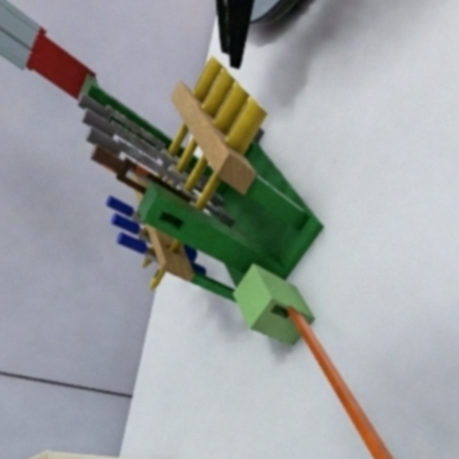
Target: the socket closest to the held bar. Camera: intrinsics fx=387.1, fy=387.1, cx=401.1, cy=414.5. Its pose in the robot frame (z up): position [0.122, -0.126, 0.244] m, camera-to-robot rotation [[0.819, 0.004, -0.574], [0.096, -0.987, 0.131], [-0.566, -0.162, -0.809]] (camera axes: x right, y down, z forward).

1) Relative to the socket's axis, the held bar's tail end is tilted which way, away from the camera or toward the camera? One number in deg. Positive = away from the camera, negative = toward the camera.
-14
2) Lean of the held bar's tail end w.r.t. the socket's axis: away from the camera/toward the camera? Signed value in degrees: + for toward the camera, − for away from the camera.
14
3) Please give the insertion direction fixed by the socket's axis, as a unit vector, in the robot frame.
[-0.67, 0.74, 0.00]
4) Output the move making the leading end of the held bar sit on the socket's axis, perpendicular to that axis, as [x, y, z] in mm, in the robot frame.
[-6.7, -6.1, 4.6]
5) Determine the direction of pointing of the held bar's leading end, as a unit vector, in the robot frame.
[-0.75, 0.63, -0.20]
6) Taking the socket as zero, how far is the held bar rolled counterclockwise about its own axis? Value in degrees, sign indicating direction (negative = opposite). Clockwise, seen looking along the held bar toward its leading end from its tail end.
-8
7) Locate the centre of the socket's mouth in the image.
(281, 311)
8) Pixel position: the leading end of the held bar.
(291, 307)
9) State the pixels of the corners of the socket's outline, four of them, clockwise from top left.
(275, 304), (292, 311), (286, 319), (269, 311)
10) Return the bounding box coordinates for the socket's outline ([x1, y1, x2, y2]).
[269, 304, 292, 319]
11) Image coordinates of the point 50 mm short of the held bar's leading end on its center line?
(306, 331)
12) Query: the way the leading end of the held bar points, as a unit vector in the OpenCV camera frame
[-0.44, -0.60, 0.67]
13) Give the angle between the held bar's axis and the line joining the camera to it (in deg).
27°
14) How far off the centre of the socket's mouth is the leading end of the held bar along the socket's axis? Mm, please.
1.4 mm
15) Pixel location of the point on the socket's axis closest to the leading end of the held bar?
(281, 312)
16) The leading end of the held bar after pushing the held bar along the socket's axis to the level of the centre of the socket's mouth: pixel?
(290, 306)
